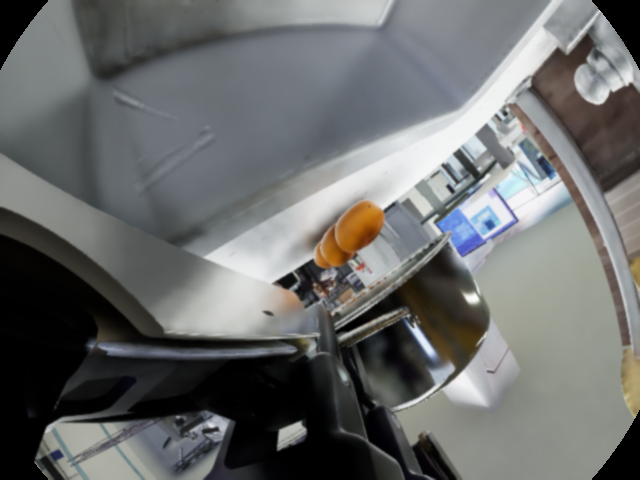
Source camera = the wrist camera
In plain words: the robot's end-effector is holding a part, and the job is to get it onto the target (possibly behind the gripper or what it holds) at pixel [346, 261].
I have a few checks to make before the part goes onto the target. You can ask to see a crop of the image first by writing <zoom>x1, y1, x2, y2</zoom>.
<zoom>230, 160, 470, 400</zoom>
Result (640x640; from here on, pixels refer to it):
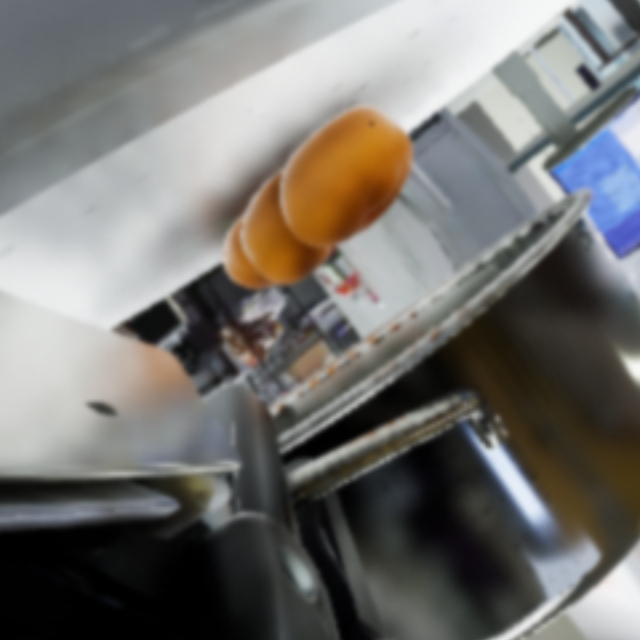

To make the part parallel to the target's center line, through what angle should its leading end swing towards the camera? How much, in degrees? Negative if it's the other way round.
4

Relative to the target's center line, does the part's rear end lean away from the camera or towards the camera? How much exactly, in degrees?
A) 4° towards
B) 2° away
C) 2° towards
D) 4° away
A

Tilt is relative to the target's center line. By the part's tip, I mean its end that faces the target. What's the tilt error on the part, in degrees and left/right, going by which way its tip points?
2° right

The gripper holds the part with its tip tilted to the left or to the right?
The tip is tilted to the right.

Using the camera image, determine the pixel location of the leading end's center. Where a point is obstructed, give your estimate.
(369, 347)

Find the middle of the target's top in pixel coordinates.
(311, 270)

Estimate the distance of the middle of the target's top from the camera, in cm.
16.8 cm

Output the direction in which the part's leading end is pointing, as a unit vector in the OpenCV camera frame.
[-0.57, -0.80, 0.22]

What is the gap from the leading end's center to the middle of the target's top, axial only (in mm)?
24.2 mm

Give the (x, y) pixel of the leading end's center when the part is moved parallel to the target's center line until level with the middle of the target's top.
(310, 271)

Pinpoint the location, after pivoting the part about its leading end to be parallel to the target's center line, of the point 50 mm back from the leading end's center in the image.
(481, 496)
